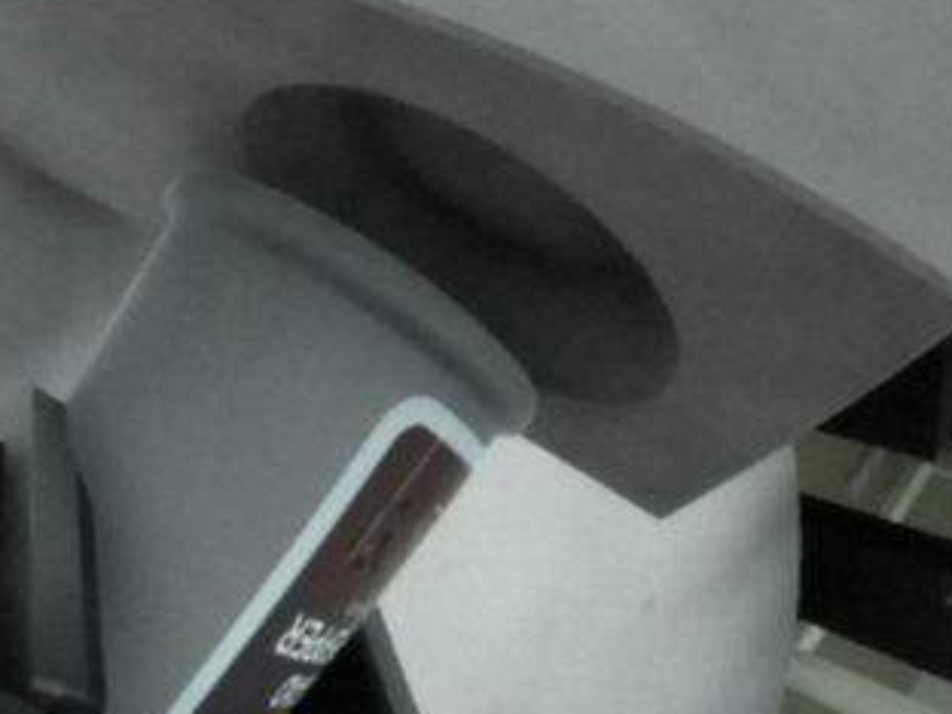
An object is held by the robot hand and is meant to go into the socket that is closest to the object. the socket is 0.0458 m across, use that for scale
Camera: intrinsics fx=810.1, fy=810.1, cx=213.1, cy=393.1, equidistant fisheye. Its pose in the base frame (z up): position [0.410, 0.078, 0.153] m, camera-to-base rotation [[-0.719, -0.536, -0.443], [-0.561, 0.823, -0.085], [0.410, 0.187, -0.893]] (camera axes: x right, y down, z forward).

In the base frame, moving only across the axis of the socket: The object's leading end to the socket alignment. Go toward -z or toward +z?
+z

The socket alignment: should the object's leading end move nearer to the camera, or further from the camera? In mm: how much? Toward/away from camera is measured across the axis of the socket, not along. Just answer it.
12.7 mm nearer

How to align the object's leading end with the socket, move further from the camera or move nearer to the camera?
nearer

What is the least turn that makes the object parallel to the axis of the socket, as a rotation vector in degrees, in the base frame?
[5, 0, -2]

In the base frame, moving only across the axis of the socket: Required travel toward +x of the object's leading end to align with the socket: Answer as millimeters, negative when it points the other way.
+1.9

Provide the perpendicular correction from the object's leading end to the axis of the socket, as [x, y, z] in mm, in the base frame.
[1.9, 0.0, 13.8]

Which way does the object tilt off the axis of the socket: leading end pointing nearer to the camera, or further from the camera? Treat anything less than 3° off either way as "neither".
nearer

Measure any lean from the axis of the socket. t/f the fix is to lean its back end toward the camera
true

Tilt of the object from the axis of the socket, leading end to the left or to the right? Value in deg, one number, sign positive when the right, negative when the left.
+1
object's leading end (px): (359, 290)
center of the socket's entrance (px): (448, 263)
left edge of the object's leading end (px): (186, 179)
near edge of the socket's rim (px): (527, 162)
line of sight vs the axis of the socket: 68°
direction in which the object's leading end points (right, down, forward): [0.57, -0.82, -0.02]
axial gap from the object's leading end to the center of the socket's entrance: 3.2 mm
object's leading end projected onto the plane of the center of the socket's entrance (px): (374, 267)
